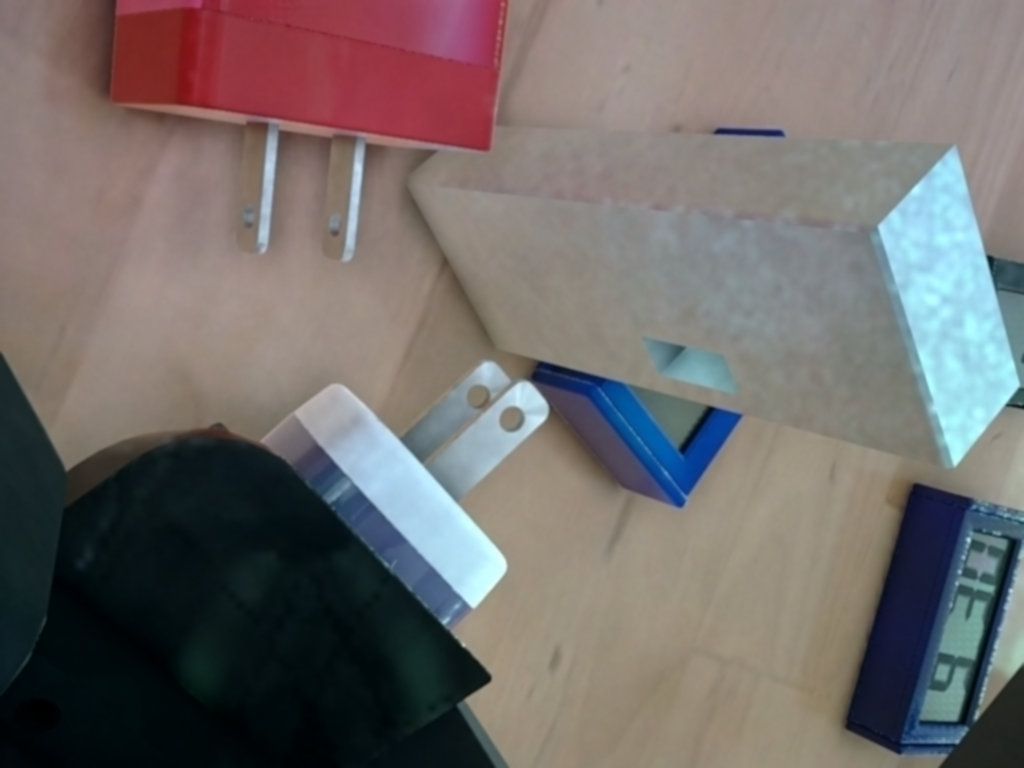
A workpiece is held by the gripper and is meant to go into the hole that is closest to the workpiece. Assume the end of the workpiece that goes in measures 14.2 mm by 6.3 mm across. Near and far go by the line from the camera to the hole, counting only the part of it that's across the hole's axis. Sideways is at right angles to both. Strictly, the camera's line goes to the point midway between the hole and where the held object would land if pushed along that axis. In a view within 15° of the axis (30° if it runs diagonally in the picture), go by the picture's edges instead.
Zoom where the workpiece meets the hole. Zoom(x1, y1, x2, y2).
zoom(310, 60, 910, 660)
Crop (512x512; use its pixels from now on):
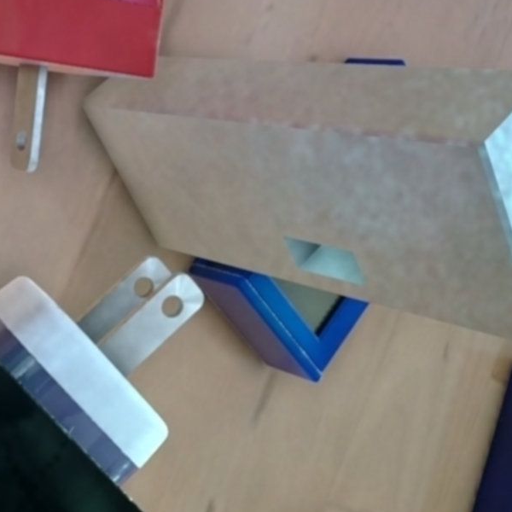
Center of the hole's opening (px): [324, 260]
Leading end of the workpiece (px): [179, 274]
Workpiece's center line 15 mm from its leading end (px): [104, 343]
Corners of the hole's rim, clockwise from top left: [282, 236], [352, 251], [367, 286], [298, 268]
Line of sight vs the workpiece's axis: 83°
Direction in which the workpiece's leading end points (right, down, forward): [0.73, -0.67, 0.12]
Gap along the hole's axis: 19.2 mm
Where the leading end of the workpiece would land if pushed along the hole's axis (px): [261, 196]
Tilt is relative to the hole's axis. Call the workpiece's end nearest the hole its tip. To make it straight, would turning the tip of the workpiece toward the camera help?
No
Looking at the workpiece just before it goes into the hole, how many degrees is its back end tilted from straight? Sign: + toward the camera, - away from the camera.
-16°
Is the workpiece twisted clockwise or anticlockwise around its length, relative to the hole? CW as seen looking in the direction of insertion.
Anticlockwise
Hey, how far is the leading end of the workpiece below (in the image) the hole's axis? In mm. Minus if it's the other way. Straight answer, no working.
-14.0
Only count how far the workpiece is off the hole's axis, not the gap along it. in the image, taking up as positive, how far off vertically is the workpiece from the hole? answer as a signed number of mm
+14.0 mm
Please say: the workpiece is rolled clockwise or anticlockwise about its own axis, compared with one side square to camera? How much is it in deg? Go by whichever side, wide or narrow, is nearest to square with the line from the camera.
23° clockwise
